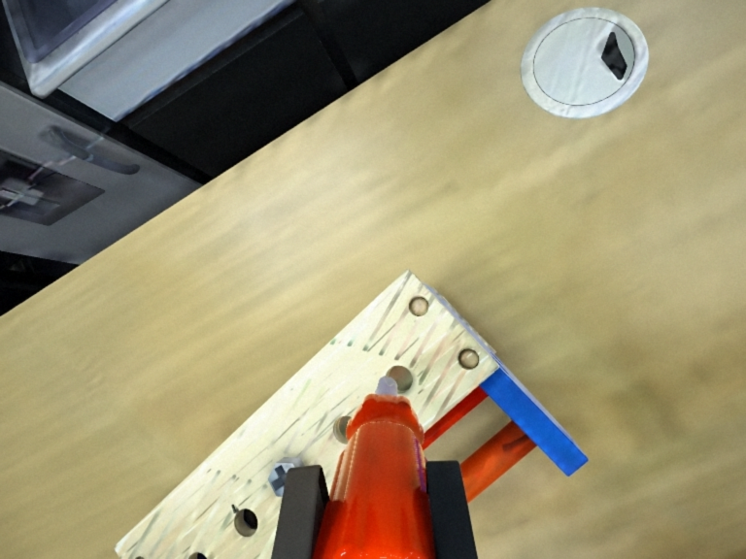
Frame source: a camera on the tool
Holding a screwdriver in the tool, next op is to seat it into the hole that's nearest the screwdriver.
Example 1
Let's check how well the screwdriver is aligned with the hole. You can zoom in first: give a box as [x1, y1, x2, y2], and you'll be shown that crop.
[350, 310, 450, 410]
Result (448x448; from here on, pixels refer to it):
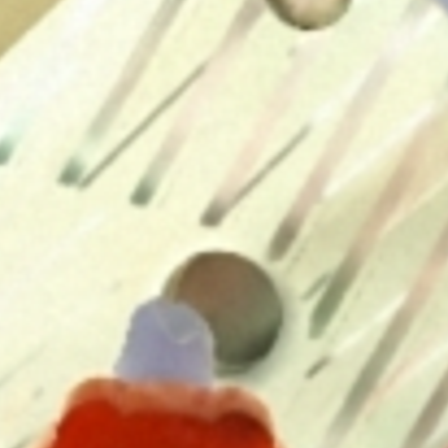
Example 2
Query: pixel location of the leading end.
[164, 316]
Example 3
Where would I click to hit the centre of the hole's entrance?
[218, 312]
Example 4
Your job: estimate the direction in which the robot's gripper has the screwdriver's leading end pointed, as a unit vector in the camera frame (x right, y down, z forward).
[0.04, -0.05, 1.00]
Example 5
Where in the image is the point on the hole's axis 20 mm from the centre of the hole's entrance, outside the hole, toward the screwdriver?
[182, 333]
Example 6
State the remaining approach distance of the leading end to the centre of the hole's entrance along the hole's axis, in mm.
Can't tell exactly when looking along the axis: about 24 to 48 mm. A side view would settle it.
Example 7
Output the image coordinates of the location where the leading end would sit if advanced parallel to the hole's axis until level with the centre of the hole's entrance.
[216, 290]
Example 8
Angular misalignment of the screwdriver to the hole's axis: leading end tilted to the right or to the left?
Left
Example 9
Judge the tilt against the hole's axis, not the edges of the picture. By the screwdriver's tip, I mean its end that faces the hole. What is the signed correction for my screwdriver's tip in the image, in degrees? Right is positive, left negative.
13°
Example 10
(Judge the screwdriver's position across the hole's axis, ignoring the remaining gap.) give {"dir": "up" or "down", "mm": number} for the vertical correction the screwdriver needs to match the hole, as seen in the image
{"dir": "down", "mm": 3}
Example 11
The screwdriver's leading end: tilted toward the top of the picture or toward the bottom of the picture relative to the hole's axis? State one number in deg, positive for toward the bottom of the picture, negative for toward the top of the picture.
-10
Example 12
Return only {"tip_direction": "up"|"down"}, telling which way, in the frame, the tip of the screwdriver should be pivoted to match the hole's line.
{"tip_direction": "down"}
